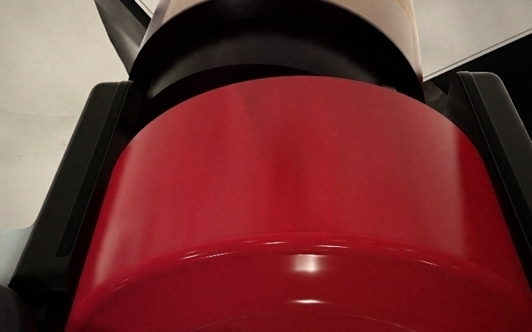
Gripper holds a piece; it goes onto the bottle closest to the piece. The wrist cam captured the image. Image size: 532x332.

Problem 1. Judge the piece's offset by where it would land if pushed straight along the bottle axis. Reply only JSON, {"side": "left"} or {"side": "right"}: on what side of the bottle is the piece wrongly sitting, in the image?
{"side": "right"}
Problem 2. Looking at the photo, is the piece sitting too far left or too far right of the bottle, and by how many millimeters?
Too far right, 5.1 mm
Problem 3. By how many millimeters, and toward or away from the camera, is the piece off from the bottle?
3.2 mm toward the camera.
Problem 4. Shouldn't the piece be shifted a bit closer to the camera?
No
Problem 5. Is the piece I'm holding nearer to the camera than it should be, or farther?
It's nearer than it should be.
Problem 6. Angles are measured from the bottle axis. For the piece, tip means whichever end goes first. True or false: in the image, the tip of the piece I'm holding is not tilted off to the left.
False
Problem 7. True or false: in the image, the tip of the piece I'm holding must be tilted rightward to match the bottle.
True
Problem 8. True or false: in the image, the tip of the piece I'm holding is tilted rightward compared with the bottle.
False
